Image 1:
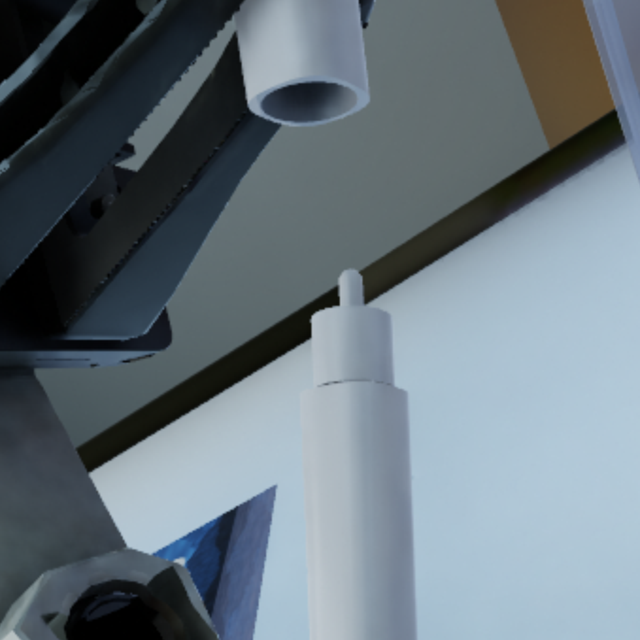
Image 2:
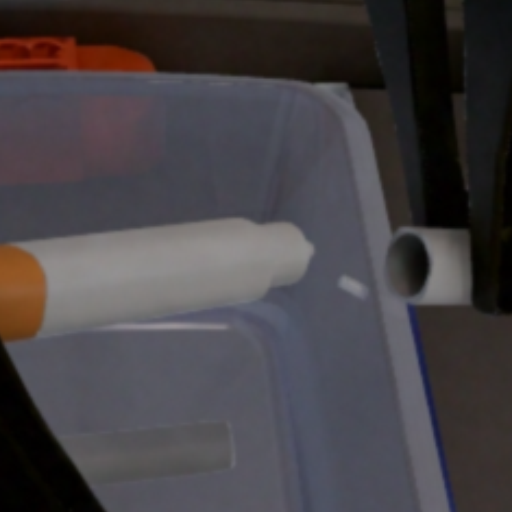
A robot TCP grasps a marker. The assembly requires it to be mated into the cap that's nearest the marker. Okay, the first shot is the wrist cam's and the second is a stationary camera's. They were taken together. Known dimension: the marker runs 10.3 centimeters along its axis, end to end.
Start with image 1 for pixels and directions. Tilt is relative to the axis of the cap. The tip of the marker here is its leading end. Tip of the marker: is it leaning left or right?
Right.
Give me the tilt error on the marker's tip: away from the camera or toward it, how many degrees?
Away from the camera, 12°
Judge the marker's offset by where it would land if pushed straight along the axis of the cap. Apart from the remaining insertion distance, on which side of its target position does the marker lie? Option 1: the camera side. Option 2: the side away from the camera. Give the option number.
2
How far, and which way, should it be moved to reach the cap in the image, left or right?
2.2 mm left
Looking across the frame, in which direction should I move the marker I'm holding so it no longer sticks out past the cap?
To the left.
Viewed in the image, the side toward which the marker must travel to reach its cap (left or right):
Left
